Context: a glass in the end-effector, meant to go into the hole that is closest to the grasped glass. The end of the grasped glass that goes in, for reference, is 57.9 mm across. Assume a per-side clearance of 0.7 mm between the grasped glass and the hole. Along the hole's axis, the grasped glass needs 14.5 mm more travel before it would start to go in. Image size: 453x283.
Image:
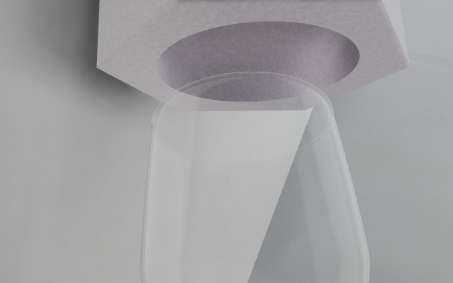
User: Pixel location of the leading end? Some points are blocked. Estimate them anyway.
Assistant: (242, 123)
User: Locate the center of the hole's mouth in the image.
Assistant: (257, 68)
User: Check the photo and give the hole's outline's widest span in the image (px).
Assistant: 203
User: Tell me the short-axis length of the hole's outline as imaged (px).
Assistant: 79
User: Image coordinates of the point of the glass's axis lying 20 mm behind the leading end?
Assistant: (246, 185)
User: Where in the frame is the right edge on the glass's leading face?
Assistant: (332, 116)
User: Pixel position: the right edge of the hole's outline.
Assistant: (358, 62)
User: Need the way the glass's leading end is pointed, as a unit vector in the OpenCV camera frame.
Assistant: [-0.05, -0.84, 0.54]
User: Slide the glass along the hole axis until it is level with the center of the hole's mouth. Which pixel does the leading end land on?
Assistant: (240, 78)
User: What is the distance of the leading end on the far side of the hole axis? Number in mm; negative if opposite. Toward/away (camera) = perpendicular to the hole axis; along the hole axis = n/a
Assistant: 7.2
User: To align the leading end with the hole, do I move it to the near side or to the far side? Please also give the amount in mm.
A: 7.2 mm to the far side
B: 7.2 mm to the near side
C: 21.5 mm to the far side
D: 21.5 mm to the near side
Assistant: B
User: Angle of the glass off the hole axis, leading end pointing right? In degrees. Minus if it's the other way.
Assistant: -2
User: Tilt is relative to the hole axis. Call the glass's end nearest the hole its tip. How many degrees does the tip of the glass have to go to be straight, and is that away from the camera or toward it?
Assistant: 13°, toward the camera
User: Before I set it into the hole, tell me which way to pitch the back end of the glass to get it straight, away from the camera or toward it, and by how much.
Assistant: Away from the camera by 13°
